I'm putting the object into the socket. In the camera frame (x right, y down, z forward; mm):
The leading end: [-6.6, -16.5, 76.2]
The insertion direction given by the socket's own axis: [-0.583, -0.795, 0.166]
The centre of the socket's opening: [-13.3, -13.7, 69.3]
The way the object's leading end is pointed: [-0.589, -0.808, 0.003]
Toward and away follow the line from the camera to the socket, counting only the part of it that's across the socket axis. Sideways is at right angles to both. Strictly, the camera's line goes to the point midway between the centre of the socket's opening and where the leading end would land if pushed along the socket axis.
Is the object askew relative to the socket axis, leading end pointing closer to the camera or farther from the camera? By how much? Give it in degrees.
9° closer
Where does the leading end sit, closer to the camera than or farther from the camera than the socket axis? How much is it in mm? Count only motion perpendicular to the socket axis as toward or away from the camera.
7.2 mm farther
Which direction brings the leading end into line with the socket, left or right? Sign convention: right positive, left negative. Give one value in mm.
-6.9
